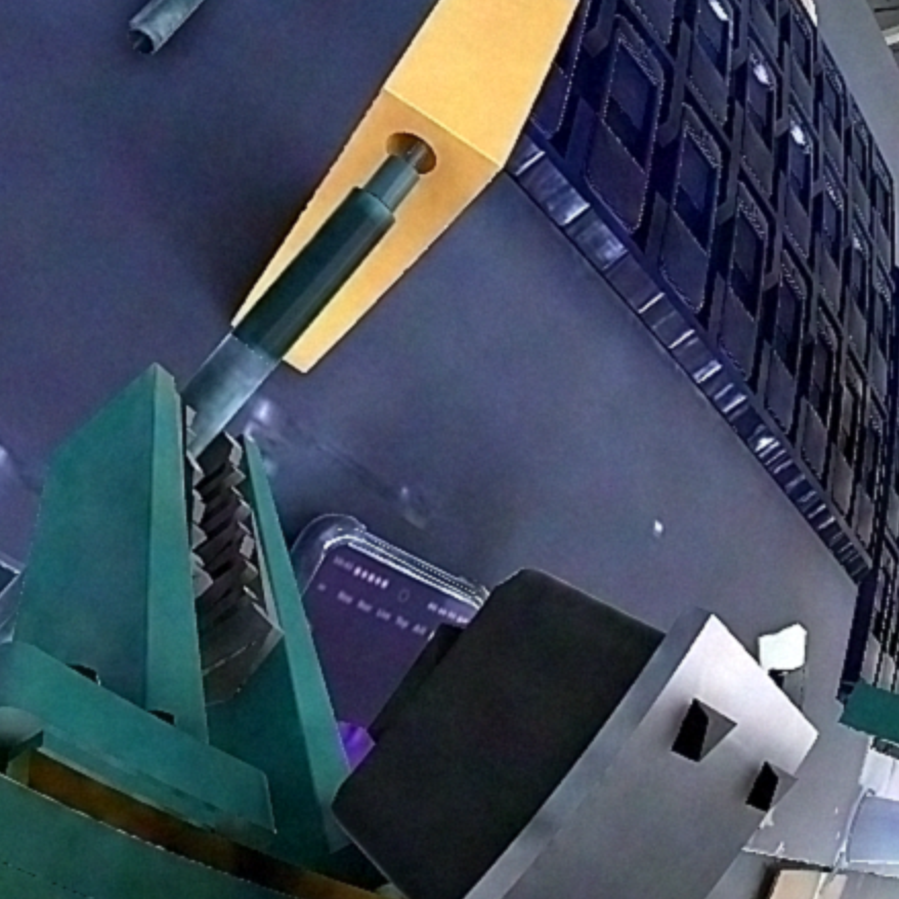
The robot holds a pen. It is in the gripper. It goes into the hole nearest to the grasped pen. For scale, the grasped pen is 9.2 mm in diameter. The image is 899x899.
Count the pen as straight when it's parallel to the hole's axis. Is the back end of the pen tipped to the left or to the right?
left
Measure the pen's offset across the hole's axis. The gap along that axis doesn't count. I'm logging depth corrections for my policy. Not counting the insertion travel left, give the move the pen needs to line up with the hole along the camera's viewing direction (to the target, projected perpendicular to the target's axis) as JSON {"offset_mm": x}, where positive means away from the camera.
{"offset_mm": 9.7}
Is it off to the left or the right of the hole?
right
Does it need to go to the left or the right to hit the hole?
left
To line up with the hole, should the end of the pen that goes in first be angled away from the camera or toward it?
away
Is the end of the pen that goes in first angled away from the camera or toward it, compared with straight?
toward
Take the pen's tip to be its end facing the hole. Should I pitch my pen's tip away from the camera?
Yes.
